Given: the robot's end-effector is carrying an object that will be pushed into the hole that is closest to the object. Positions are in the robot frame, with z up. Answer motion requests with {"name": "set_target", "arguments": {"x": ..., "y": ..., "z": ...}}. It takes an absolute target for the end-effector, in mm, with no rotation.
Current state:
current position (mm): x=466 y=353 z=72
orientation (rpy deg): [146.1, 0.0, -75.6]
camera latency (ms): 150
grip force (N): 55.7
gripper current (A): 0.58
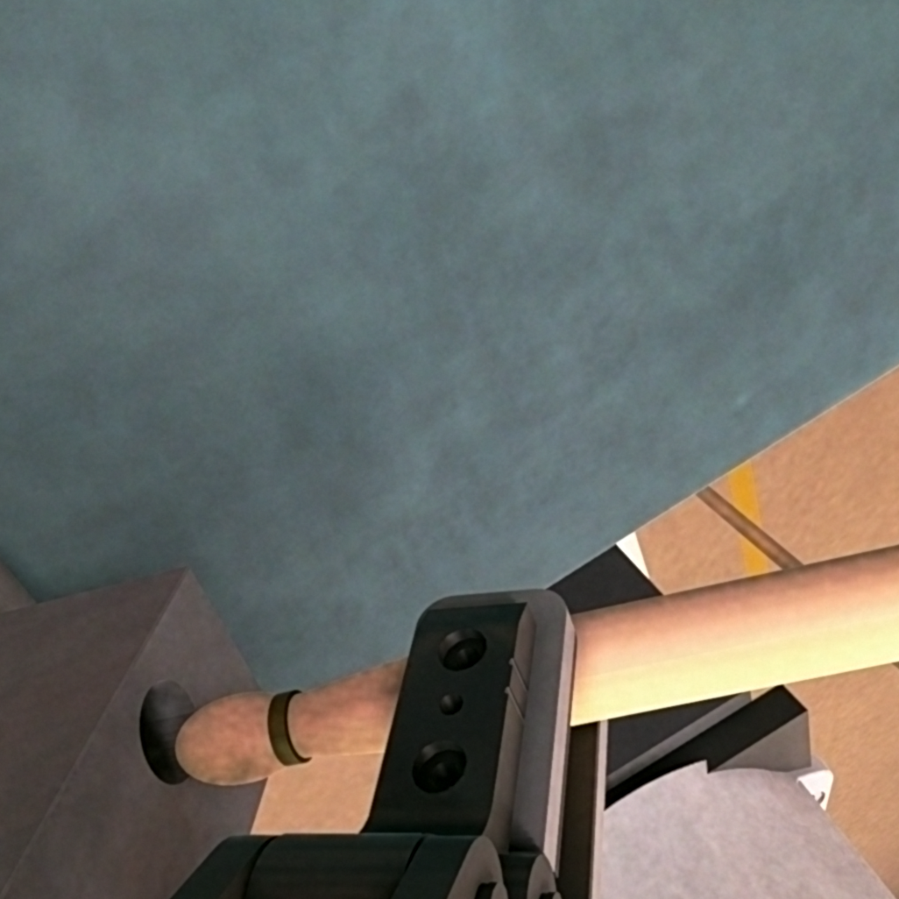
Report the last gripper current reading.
0.58 A

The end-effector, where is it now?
x=466 y=353 z=72
